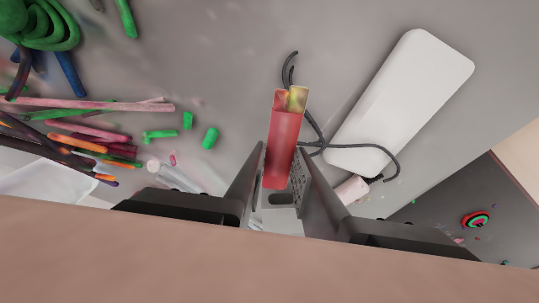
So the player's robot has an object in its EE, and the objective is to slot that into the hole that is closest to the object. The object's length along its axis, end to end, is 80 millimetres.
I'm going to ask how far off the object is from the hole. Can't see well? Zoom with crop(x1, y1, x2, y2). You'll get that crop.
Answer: crop(210, 100, 360, 250)
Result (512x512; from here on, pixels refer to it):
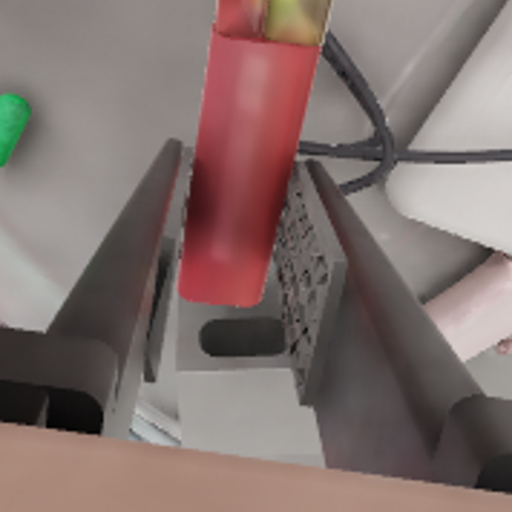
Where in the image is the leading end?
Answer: x=219, y=292
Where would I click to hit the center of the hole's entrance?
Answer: x=244, y=336
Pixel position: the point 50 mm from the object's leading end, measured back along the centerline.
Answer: x=253, y=106
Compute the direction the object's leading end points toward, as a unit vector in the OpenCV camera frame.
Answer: [-0.13, 0.85, 0.51]
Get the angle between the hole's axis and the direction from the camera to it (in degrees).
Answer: 43.8°
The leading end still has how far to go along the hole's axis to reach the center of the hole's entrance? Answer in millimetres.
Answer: 16.8 mm
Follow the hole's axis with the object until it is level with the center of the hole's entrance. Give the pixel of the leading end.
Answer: x=220, y=340
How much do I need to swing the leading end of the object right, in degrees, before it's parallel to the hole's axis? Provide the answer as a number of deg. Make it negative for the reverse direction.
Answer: +9.1
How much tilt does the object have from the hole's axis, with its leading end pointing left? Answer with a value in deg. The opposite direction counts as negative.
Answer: +9.1
